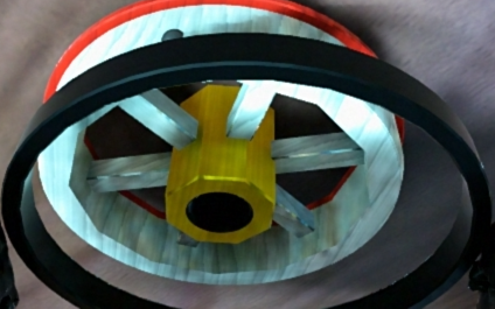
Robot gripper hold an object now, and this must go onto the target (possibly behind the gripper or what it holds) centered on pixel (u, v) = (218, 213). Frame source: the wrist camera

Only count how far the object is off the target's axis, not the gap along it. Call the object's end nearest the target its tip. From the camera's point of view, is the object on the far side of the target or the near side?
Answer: The near side

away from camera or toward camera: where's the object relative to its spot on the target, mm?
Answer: toward camera, 6.6 mm

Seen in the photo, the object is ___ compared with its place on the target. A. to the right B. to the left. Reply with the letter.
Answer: A

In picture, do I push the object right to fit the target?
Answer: No
